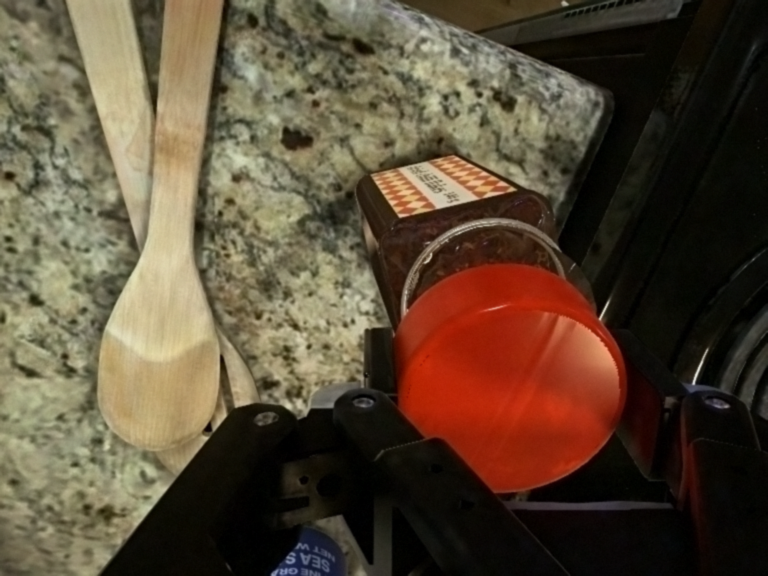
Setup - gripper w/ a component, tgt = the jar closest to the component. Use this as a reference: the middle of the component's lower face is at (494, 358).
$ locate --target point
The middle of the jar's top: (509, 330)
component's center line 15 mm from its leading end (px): (506, 390)
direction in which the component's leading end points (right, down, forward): [-0.03, -0.41, 0.91]
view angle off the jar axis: 29°
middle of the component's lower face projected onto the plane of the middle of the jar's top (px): (487, 349)
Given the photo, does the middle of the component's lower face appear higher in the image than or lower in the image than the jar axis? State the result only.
lower
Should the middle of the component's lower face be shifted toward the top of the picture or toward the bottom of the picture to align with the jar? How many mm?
5.3 mm up
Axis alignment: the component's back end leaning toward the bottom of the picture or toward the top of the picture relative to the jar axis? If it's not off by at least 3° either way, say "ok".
down
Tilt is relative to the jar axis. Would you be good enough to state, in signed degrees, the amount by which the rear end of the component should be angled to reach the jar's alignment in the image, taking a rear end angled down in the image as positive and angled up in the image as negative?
-6°
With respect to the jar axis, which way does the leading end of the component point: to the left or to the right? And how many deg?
5° right
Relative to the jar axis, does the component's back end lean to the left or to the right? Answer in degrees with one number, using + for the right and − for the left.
-5
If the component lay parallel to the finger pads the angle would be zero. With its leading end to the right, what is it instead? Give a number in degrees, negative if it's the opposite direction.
-1
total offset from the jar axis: 7.9 mm
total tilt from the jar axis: 8°
